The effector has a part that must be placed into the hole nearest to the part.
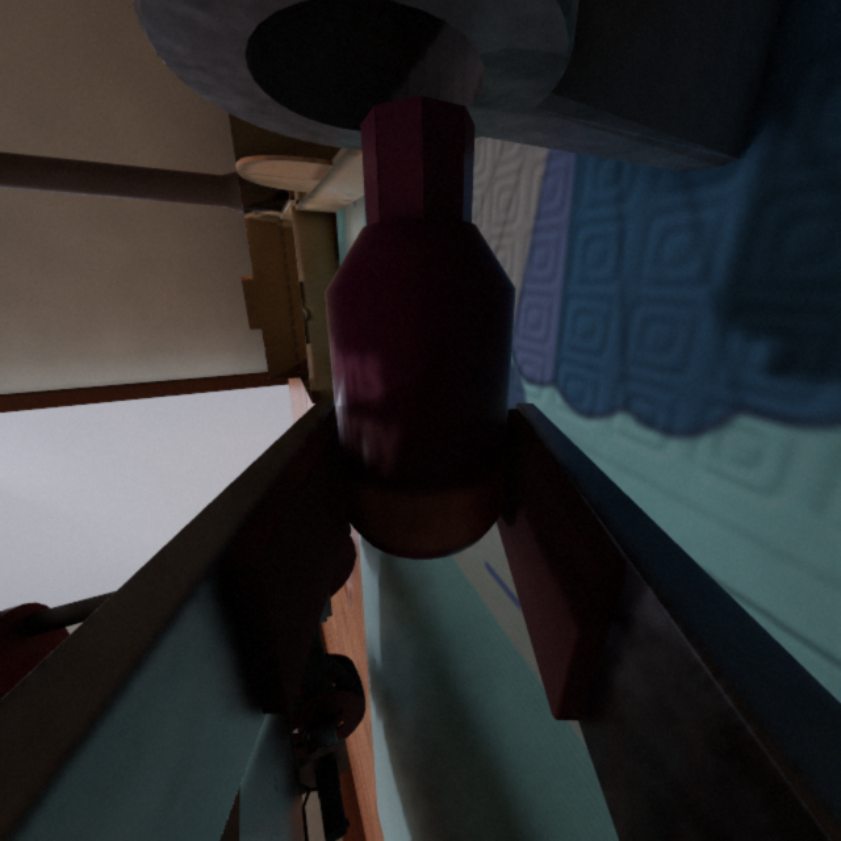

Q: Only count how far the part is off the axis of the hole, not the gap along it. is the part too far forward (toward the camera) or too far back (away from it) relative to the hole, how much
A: too far forward, 3.8 mm
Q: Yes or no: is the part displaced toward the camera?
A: Yes
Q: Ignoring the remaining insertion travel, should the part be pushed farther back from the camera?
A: Yes.
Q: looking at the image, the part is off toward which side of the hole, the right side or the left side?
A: the right side
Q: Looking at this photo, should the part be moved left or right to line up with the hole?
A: It should be moved left.
